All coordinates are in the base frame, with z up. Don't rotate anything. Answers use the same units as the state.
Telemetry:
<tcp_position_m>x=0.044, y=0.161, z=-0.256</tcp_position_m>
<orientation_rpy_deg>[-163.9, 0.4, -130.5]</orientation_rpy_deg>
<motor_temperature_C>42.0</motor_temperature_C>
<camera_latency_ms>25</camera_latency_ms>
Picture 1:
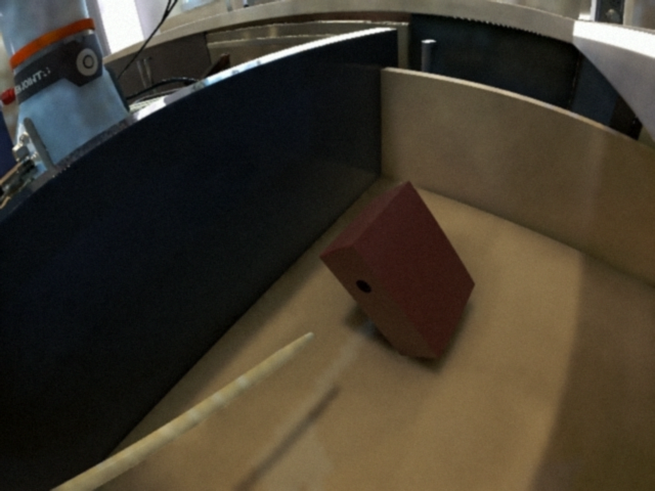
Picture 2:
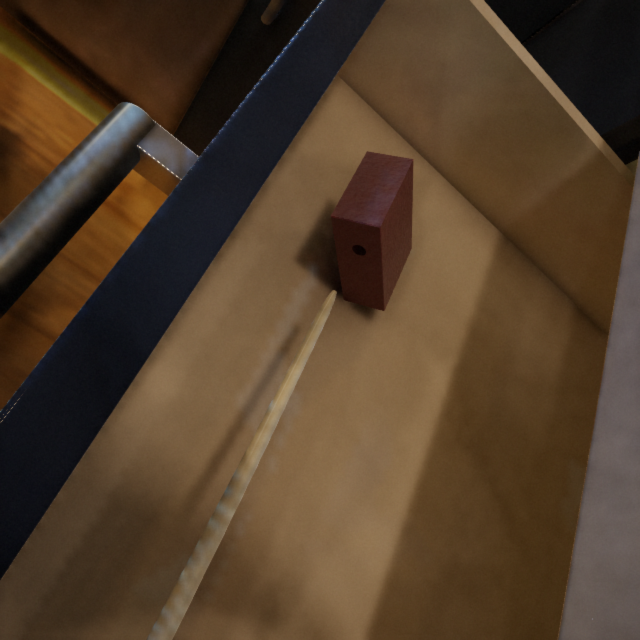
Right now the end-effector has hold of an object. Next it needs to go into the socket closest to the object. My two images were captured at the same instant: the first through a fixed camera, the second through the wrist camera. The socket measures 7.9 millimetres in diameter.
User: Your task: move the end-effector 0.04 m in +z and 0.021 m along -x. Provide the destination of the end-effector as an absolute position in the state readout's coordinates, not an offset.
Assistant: x=0.023, y=0.161, z=-0.216
